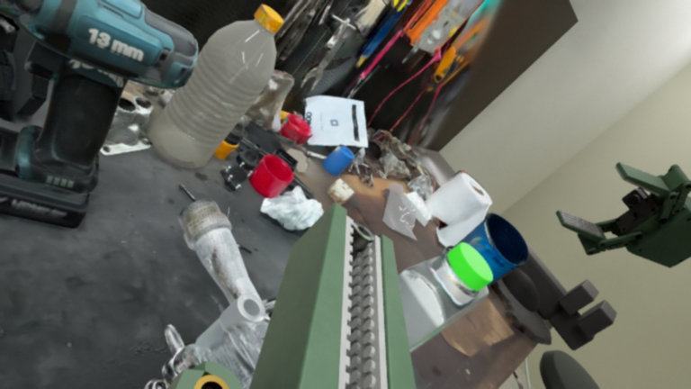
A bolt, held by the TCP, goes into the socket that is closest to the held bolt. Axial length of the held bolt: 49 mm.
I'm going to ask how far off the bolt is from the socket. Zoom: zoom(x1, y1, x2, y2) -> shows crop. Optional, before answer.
zoom(220, 260, 320, 360)
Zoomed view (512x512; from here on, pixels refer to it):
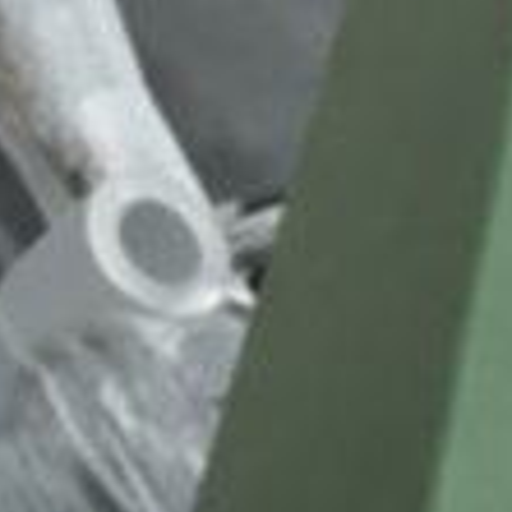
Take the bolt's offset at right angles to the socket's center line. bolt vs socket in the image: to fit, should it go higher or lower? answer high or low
high
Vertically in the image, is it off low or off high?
Low
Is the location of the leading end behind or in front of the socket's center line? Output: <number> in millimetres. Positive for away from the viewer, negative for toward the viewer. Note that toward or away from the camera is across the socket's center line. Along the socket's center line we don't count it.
2.7
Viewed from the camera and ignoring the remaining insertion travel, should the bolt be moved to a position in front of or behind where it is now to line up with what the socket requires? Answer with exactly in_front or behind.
in_front
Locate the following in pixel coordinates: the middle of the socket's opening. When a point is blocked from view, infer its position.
(161, 240)
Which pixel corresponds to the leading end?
(275, 299)
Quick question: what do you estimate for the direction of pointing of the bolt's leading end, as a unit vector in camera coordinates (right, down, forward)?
[-0.63, 0.66, 0.42]
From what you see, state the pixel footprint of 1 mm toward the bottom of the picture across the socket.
14.7
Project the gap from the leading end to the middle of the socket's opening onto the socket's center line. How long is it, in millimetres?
1.5 mm
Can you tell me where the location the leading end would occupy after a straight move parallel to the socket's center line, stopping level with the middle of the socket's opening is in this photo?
(263, 311)
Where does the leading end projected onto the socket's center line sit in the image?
(174, 228)
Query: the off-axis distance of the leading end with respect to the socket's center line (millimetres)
8.7
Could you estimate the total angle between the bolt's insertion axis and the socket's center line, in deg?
1
